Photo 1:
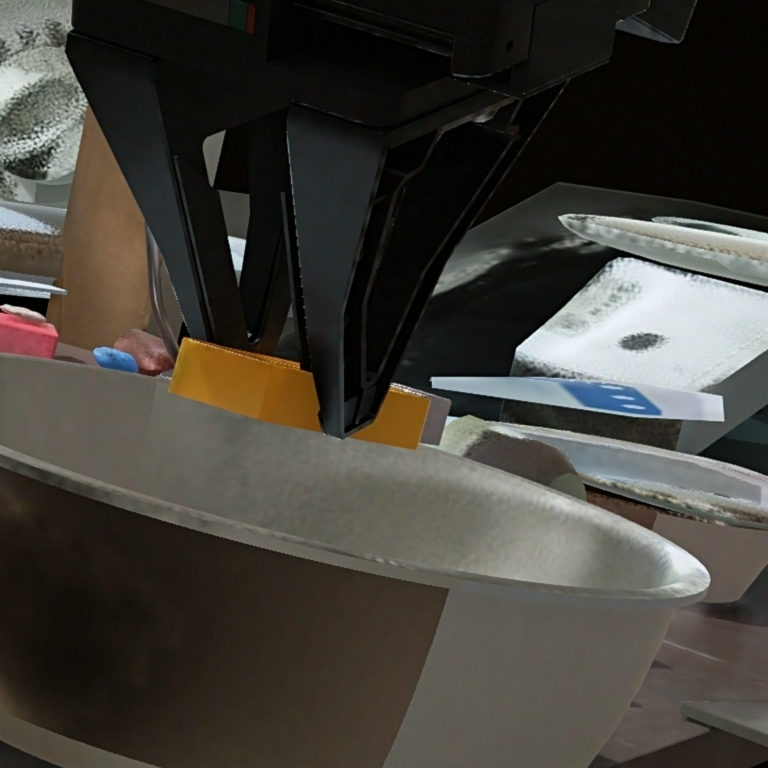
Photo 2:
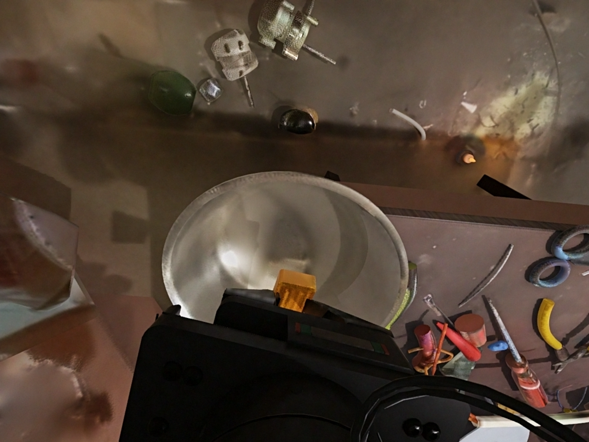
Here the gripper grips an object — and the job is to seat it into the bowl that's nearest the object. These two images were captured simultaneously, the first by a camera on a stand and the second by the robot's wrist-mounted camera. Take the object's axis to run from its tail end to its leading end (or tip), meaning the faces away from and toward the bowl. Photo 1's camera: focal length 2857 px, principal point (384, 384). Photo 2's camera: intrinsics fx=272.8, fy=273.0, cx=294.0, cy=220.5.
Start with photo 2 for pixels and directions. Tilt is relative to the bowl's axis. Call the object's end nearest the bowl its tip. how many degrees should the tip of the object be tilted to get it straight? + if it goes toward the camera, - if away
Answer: -5.3°
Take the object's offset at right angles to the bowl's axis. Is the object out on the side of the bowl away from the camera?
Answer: Yes
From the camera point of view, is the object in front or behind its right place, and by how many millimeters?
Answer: Behind, 16.2 mm
